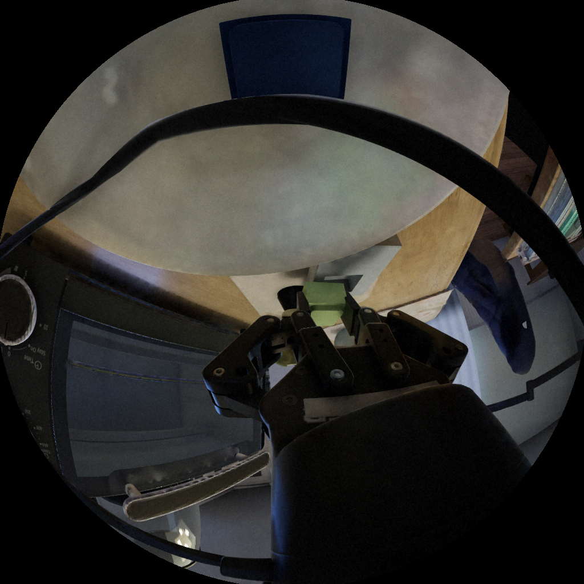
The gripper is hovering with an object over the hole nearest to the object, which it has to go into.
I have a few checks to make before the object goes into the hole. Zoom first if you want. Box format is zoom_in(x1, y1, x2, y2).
zoom_in(260, 220, 390, 350)
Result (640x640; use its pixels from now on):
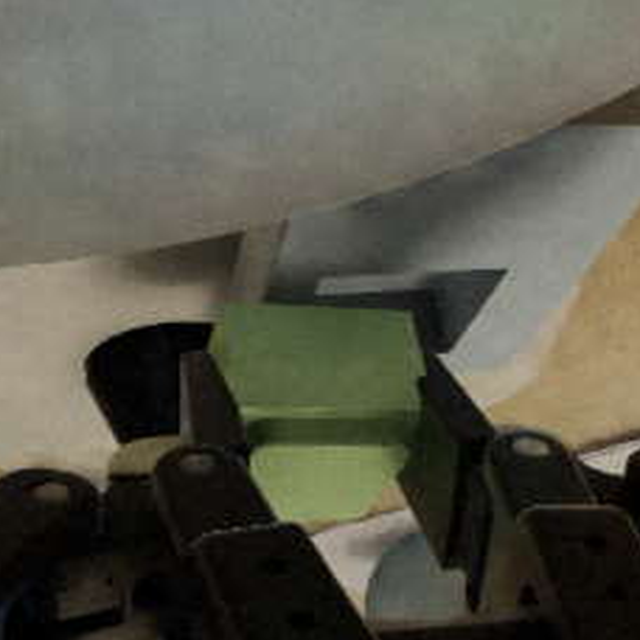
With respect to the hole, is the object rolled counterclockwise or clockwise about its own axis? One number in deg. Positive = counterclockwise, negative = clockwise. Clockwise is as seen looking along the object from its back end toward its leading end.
-7
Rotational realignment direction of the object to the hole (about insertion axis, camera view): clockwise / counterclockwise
counterclockwise
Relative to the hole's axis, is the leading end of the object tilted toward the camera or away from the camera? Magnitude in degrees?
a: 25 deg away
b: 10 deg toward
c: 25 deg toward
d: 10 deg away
d
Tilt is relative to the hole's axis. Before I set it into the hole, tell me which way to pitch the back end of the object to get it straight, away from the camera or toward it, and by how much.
Away from the camera by 10°
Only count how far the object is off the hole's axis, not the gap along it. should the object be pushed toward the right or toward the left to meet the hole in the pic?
toward the right
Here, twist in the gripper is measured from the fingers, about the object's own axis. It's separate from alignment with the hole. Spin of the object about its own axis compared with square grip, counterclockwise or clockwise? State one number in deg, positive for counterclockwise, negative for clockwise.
-8
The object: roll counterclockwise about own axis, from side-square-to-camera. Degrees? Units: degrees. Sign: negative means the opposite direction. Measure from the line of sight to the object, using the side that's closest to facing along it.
-21
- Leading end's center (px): [293, 362]
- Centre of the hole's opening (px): [392, 319]
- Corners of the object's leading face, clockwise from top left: [222, 301], [410, 310], [350, 412], [185, 409]
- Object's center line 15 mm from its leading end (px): [306, 438]
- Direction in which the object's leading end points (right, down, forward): [-0.07, -0.82, 0.57]
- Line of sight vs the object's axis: 57 deg
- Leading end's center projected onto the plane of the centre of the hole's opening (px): [287, 330]
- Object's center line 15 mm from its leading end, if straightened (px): [307, 444]
